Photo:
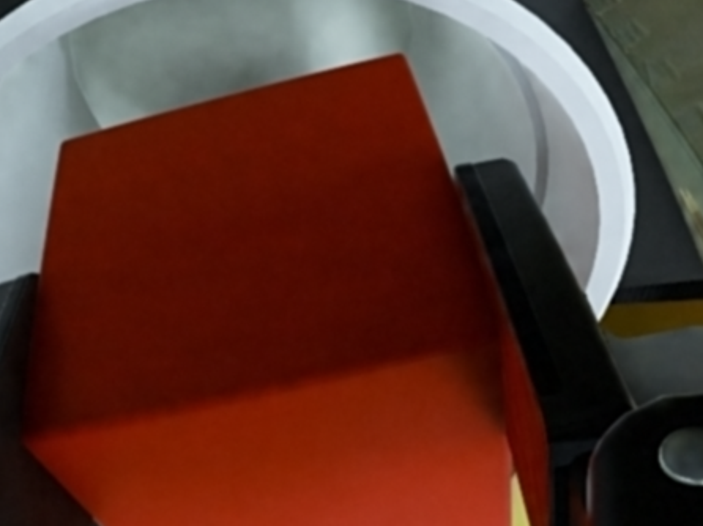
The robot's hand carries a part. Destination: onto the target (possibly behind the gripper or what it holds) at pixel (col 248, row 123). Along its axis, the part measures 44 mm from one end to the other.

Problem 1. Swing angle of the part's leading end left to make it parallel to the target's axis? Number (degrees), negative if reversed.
0
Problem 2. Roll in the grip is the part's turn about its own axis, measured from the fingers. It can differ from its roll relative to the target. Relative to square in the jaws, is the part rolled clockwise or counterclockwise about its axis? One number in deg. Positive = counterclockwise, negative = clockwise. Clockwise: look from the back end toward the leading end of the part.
-1
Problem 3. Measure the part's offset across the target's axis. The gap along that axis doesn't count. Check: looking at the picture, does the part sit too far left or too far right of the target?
Too far right
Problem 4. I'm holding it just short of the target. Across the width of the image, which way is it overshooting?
To the right.
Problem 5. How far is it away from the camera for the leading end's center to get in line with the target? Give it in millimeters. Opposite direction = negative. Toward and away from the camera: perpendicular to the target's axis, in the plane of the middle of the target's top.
4
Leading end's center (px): (270, 218)
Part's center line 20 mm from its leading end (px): (284, 331)
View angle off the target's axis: 35°
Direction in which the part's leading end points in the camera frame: [-0.08, -0.72, 0.69]
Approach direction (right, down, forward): [-0.07, -0.71, 0.70]
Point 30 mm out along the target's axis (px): (260, 247)
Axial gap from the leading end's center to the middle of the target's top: 29 mm
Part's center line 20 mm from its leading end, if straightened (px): (282, 329)
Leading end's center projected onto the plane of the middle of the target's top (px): (258, 101)
